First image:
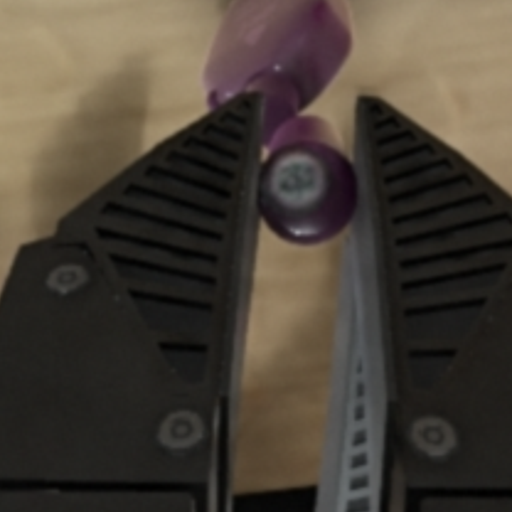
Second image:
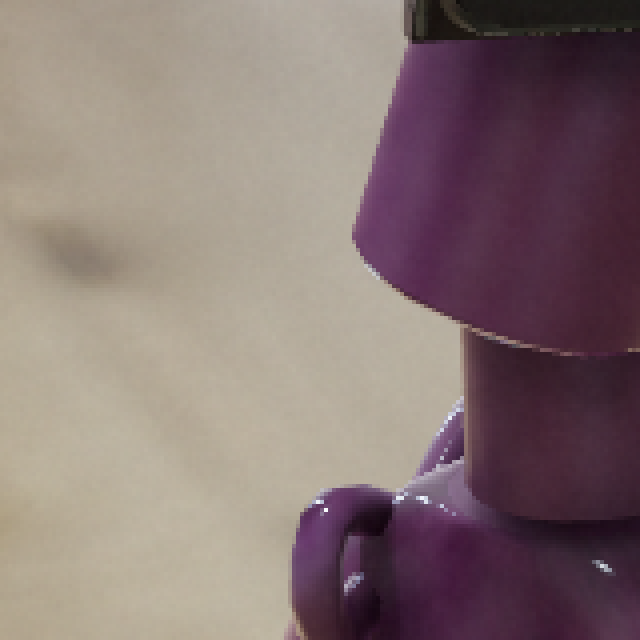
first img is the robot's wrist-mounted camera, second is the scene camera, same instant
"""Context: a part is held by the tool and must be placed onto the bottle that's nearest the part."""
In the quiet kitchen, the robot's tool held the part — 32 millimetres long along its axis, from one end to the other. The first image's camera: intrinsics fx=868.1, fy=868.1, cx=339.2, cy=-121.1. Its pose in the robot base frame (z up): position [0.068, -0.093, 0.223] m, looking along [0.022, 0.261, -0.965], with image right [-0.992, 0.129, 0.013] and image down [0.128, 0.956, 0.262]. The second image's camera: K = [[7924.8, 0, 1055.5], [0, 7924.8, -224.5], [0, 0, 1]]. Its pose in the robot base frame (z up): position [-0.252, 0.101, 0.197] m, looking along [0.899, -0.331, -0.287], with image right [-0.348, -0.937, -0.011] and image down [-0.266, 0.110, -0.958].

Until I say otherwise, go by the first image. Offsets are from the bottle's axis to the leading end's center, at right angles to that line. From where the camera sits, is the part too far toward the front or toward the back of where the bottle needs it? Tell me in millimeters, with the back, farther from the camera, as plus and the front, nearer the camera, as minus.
+4.2 mm

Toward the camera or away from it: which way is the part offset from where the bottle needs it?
Away

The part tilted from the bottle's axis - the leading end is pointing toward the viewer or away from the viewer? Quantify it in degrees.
20 degrees away

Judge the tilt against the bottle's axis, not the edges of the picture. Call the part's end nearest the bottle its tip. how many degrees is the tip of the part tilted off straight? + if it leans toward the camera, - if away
-20°

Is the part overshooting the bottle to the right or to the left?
right

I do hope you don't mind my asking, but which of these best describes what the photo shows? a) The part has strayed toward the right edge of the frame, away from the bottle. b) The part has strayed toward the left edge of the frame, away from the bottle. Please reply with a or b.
a
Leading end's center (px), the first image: (307, 152)
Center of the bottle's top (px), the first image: (269, 120)
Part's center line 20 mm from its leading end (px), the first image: (307, 177)
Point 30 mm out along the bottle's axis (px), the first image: (257, 212)
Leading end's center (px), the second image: (502, 291)
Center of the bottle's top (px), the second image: (579, 308)
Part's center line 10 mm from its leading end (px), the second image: (568, 97)
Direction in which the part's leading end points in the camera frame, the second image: [-0.33, 0.92, 0.22]
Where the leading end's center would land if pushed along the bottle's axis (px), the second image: (505, 374)
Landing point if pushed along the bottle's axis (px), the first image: (307, 140)
